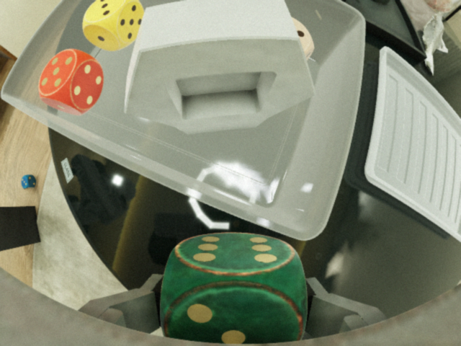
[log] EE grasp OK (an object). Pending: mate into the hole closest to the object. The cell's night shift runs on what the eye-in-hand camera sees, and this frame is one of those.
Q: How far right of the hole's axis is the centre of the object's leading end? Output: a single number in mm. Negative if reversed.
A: -1.3
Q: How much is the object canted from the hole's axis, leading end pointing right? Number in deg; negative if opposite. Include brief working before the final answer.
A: Leading end at (234, 247)
30 mm back along its center line: (233, 308)
If it were straight, that would be at (242, 311)
The difference has a component of 8.9 px left
At about 2.31 px/mm, that's 8.9 / 2.31 = 3.9 mm
Its tail end leans asin(3.9 / 30) = 7° that way, so its leading end points right
Answer: 7
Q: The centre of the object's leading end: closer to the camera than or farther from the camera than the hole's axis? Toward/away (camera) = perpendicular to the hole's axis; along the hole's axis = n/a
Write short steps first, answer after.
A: Leading end at (234, 247), hole at (221, 99)
Gap along the axis ≈ 73.5 mm
Pushed straight in, it lands at (216, 75)
Its miss has a component of 24.3 px closer to the camera
Scale that way ≈ 0.94 px/mm
Offset = 24.3 / 0.94 = 25.9 mm
Answer: closer
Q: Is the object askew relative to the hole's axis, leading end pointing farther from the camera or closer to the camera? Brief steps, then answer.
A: If it were straight, the object would be seen about 105° from end-on
It's seen about 110° from end-on
Its tail end leans 110 - 105 = 5° farther from the camera, so its leading end points closer to the camera
Answer: closer
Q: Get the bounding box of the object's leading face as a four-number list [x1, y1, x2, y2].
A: [171, 231, 297, 276]
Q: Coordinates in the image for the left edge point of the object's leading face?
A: (173, 245)
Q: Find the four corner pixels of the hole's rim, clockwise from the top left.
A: (162, 81), (278, 71), (259, 112), (182, 120)
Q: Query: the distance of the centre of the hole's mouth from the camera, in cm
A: 11.8 cm
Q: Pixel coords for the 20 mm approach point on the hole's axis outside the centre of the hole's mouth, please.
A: (224, 132)
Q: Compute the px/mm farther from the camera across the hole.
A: 0.8
